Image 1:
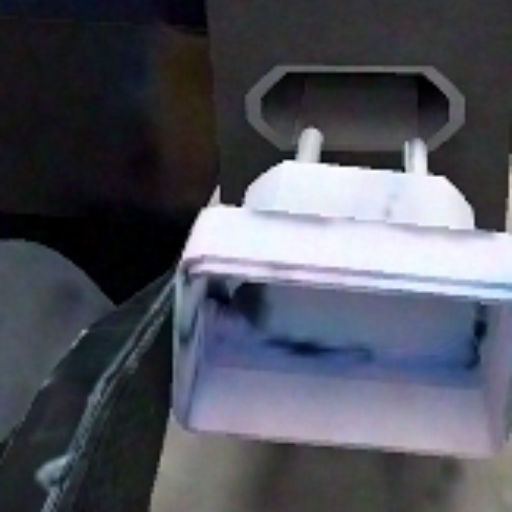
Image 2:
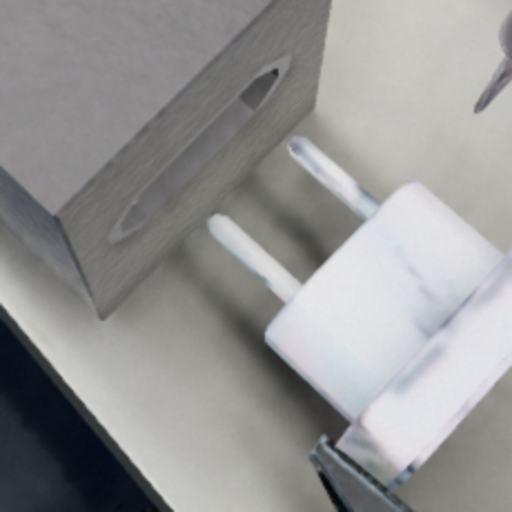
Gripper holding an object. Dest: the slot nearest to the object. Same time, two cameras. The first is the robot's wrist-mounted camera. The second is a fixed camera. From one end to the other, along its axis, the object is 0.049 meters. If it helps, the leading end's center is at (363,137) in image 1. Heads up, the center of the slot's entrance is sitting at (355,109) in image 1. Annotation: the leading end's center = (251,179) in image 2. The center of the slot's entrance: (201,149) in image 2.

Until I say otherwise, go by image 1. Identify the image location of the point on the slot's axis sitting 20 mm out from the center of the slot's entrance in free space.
(349,173)
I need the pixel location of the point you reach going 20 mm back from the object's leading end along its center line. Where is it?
(359,211)
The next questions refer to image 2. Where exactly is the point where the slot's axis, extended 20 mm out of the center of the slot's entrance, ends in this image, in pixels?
(291,232)
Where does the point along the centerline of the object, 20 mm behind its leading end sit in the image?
(345,262)
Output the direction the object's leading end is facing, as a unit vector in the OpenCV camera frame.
[-0.71, -0.65, 0.27]
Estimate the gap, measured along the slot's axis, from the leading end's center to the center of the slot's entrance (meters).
0.0094
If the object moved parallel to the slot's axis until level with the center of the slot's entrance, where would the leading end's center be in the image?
(209,140)
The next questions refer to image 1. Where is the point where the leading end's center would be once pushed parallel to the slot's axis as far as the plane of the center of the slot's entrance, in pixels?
(365,109)
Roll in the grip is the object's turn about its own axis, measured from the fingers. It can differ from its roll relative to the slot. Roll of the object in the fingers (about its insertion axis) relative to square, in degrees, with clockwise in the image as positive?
4.2°
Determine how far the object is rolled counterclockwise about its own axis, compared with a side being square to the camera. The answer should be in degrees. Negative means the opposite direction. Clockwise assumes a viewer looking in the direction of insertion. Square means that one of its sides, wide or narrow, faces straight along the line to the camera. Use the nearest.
-2.9
